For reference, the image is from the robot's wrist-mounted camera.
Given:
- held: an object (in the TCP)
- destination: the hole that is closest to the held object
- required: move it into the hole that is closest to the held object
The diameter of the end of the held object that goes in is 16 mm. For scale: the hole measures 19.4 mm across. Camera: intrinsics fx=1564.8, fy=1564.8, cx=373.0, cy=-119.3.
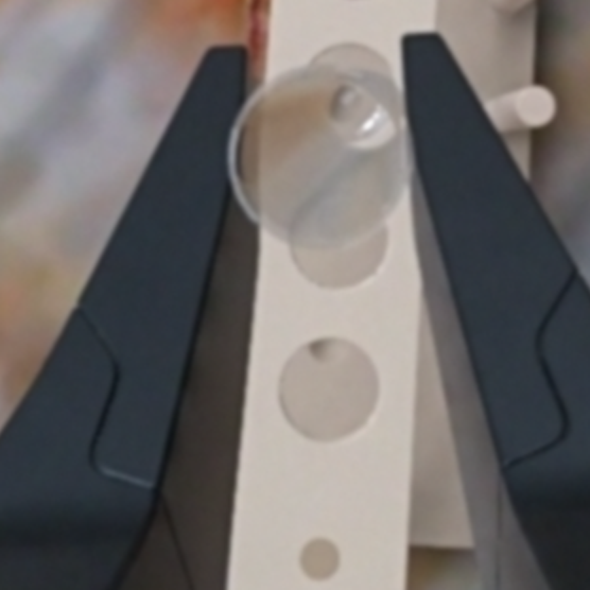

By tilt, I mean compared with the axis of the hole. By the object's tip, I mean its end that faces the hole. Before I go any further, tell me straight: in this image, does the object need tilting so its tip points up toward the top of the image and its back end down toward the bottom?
No
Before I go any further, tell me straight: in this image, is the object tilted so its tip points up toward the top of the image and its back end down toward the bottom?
Yes
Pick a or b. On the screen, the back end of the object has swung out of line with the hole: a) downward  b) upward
a
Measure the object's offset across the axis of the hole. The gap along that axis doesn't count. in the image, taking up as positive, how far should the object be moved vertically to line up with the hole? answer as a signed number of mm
+3.7 mm
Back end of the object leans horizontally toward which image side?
Left
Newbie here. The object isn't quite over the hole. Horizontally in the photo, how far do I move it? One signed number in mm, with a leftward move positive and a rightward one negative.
+3.3 mm
